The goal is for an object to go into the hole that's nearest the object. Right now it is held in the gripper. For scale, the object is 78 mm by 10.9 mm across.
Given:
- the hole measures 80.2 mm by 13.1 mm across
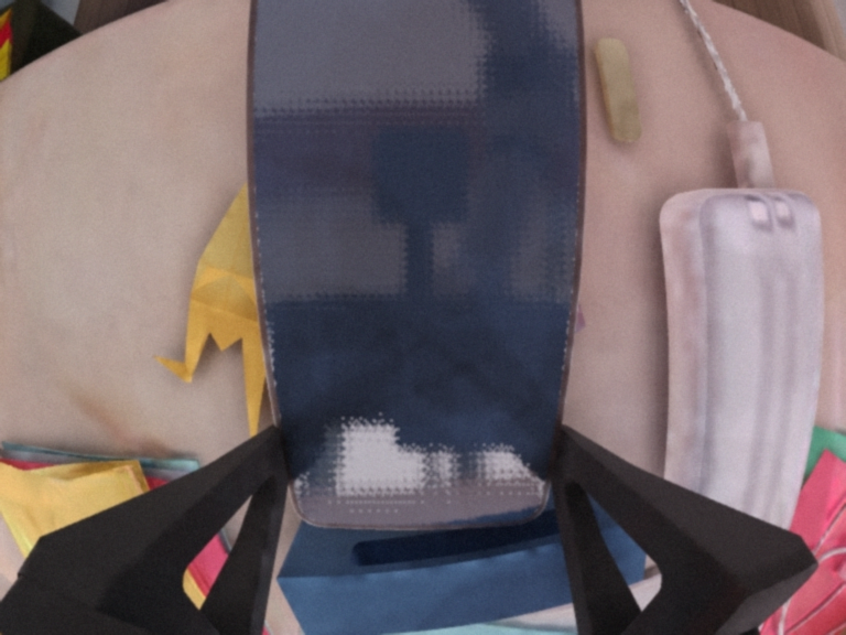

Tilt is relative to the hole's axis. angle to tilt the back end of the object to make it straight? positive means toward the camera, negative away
-10°

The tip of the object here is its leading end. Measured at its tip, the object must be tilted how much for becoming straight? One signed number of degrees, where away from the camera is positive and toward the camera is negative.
-10°

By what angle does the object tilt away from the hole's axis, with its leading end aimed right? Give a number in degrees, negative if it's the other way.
-9

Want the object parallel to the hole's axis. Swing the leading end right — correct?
yes

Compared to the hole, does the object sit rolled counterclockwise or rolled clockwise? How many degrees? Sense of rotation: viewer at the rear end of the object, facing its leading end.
0°

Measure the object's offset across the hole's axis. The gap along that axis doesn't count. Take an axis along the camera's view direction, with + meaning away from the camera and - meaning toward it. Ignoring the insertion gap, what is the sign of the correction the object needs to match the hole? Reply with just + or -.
-

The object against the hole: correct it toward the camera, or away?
toward the camera
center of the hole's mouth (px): (474, 538)
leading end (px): (419, 521)
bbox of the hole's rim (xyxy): [348, 499, 603, 567]
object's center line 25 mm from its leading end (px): (419, 460)
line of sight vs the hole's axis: 51°
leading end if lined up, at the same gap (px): (471, 519)
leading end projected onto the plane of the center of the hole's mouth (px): (424, 539)
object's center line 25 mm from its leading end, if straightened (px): (403, 454)
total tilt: 14°
